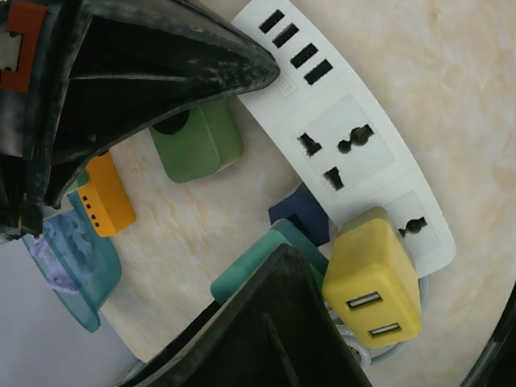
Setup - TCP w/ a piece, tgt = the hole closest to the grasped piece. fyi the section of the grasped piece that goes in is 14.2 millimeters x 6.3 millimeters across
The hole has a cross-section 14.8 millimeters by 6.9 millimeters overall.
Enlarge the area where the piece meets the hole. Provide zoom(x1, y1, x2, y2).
zoom(260, 200, 360, 300)
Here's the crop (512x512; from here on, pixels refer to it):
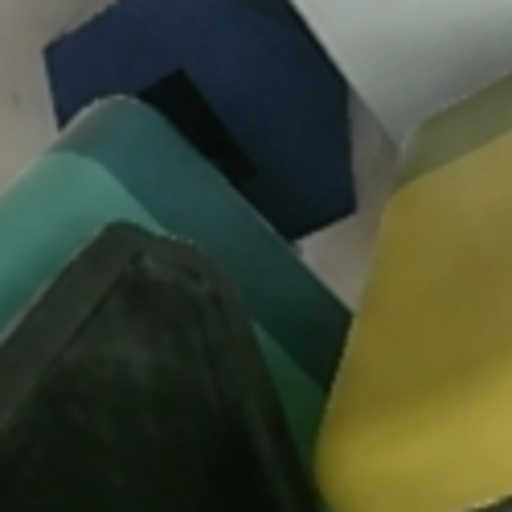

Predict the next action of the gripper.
Tilt the piece's back end 5.3 deg right, pivoting on its leading end. Turn it 11.7 deg clockwise, as seen from its back end. Move the piece 9 mm left and 5 mm closer to the camera. Then slide it straight in.
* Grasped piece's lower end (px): [247, 209]
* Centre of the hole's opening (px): [197, 133]
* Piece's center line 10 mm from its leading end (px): [216, 256]
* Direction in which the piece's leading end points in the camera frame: [0.49, -0.33, 0.81]
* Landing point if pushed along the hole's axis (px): [251, 203]
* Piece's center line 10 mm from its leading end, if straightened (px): [223, 261]
